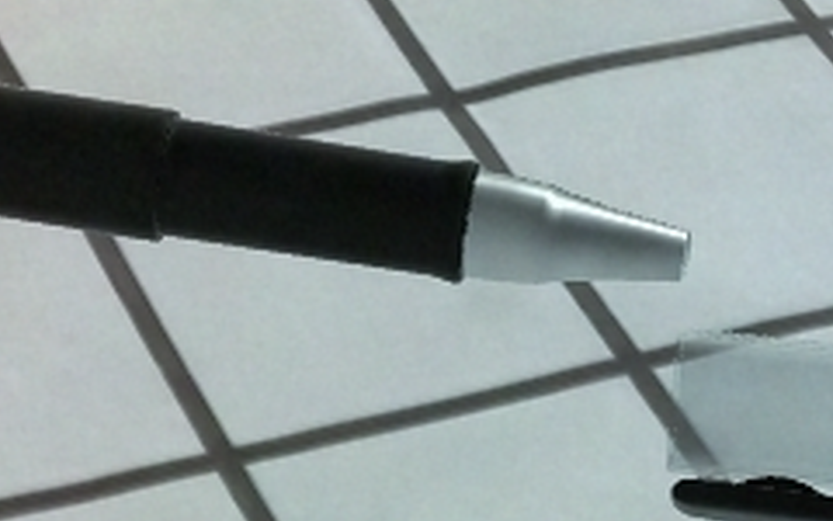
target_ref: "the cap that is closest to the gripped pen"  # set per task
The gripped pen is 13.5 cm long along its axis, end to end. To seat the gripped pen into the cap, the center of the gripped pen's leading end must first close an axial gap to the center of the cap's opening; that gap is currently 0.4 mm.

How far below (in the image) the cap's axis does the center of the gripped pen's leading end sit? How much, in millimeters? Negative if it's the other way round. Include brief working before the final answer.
Leading end at x=688, y=256, cap at x=674, y=400
Gap along the axis ≈ 0.4 mm
Pushed straight in, it lands at x=695, y=257
Its miss has a component of 144.4 px up in the image
Scale that way ≈ 14.67 px/mm
Offset = 144.4 / 14.67 = 9.8 mm
=> -9.8
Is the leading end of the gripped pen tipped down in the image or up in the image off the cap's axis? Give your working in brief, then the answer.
Leading end at x=688, y=256
30 mm back along its center line: x=263, y=191
If it were straight, that would be at x=260, y=216
The difference has a component of 25.3 px up in the image
At about 14.4 px/mm, that's 25.3 / 14.4 = 1.8 mm
Its rear end leans asin(1.8 / 30) = 3° that way, so its leading end points down in the image
=> Down
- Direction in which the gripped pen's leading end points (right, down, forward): [0.99, 0.16, -0.07]
